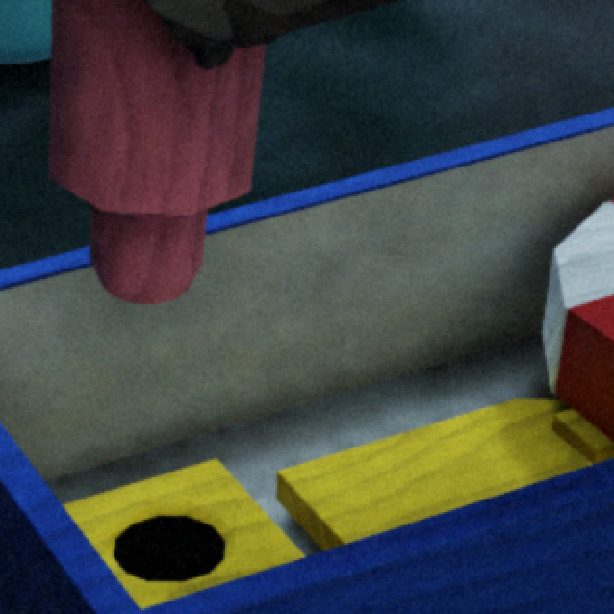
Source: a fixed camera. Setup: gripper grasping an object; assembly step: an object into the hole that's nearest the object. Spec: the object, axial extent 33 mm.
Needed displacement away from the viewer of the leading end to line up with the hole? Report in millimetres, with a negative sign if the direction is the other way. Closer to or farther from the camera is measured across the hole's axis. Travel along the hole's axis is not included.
+0.3
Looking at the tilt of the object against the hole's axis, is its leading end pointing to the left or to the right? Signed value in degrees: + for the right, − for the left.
-4.6
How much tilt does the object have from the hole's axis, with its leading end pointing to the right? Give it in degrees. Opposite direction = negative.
-4.6
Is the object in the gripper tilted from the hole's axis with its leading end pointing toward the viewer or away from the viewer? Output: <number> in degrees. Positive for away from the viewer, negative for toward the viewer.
+0.4
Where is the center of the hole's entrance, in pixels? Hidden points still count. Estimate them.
(169, 541)
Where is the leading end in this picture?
(144, 284)
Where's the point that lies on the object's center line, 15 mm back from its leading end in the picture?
(154, 124)
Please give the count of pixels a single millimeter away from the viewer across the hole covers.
6.0
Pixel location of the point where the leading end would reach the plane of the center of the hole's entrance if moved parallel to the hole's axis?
(152, 543)
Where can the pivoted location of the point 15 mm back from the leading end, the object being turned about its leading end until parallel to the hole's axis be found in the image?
(140, 124)
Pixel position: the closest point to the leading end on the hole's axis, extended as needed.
(163, 281)
